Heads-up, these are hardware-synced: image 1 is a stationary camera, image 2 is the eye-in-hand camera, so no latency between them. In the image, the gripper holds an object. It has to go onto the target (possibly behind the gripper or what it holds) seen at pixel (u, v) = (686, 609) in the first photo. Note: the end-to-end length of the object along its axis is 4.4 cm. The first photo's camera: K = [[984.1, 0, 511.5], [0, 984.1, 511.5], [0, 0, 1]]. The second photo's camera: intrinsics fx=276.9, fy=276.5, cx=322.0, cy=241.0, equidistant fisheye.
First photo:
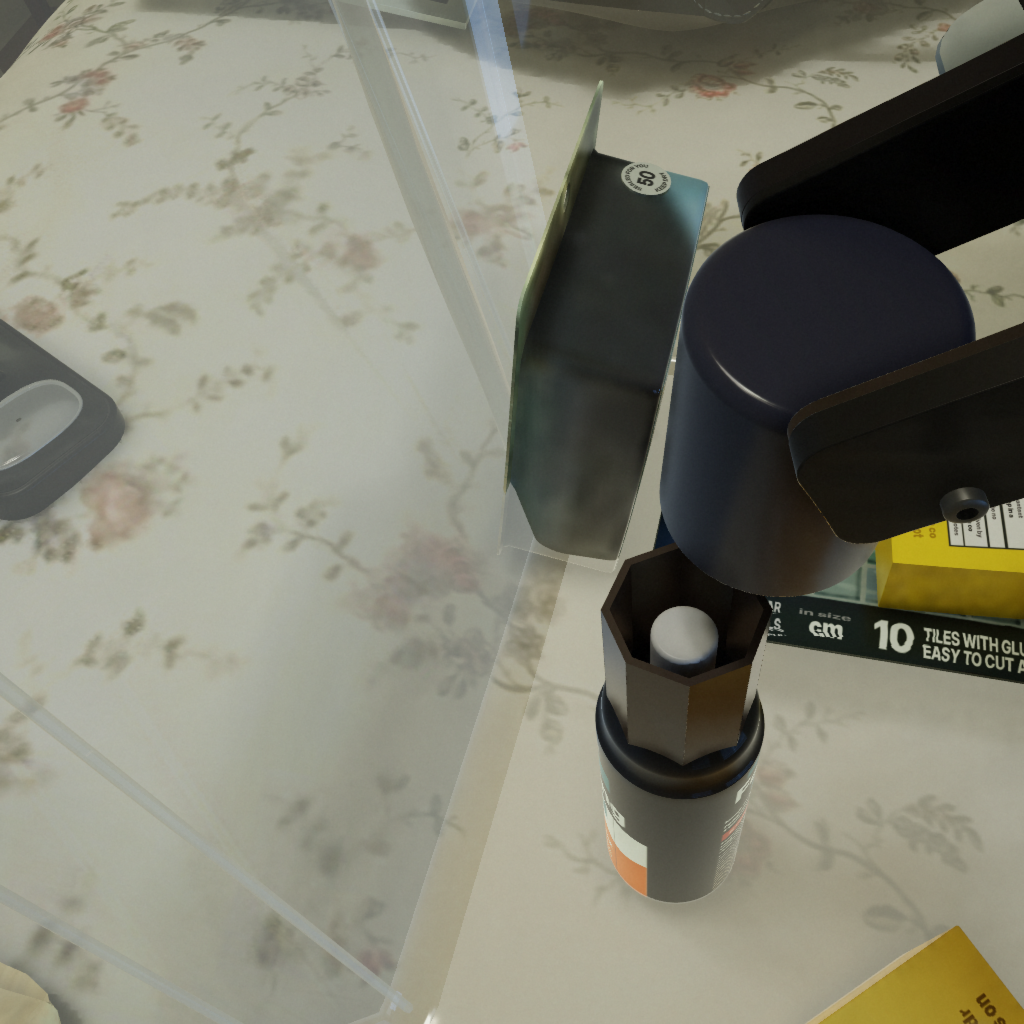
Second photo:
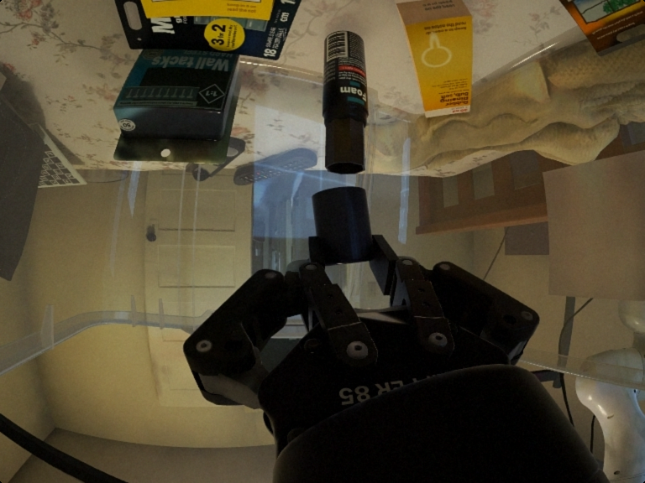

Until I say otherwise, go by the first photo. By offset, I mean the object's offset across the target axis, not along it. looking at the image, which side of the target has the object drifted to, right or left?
right

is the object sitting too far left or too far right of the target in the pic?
too far right

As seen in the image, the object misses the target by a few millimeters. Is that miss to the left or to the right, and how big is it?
To the right, 11.2 mm

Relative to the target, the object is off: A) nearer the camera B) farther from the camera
B

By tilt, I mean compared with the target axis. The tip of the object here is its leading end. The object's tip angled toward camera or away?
away

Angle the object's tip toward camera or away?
toward

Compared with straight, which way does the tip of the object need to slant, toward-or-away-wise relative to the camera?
Toward the camera

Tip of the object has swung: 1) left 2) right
1
